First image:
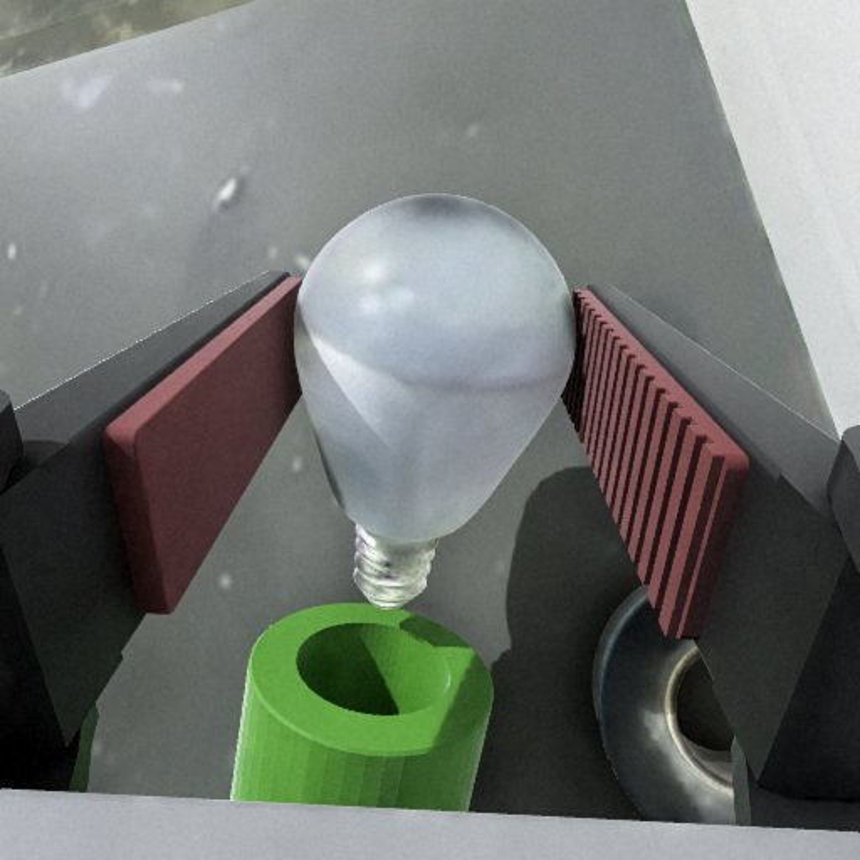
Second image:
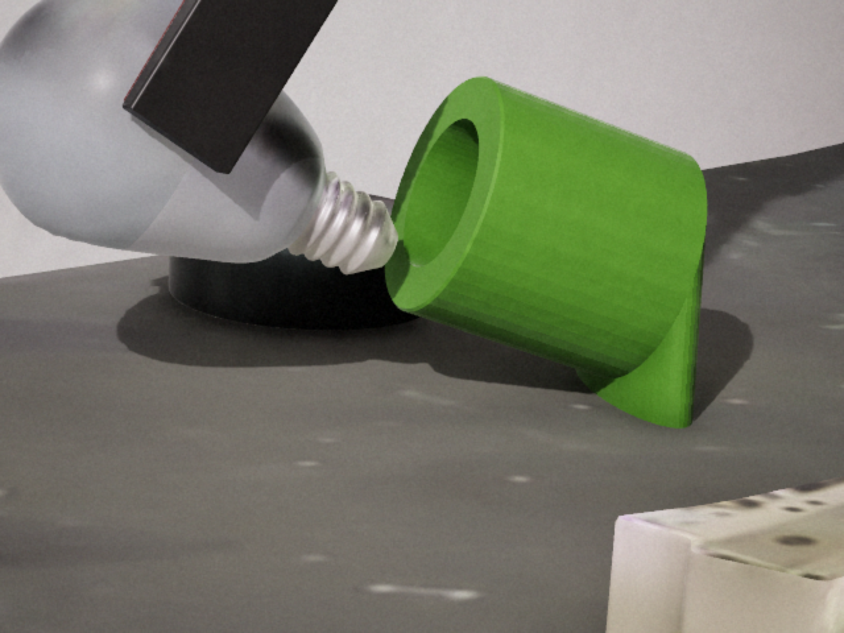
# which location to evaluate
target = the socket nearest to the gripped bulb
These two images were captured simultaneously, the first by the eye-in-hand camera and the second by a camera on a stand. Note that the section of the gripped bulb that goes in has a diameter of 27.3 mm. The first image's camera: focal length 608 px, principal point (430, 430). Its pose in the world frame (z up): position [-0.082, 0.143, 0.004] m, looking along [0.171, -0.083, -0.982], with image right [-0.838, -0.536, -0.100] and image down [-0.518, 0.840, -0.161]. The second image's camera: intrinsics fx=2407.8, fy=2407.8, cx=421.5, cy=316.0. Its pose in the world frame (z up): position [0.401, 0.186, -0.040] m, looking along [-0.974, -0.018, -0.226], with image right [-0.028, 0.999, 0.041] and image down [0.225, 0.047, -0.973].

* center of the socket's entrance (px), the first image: (374, 663)
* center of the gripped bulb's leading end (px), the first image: (385, 603)
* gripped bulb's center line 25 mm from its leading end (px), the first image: (402, 505)
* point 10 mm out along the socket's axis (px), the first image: (382, 619)
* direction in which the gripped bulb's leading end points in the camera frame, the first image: [-0.17, 0.93, 0.33]
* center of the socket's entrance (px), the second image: (440, 192)
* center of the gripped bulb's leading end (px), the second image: (391, 251)
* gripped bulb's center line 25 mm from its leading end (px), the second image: (285, 197)
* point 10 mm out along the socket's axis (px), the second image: (396, 176)
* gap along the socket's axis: 6.1 mm
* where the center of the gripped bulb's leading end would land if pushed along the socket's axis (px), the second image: (418, 261)
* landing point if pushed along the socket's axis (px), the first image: (381, 627)
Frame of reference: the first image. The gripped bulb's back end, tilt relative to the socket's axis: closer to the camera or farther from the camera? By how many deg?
8° closer
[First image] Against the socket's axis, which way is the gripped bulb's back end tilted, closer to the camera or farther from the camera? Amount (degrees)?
8° closer
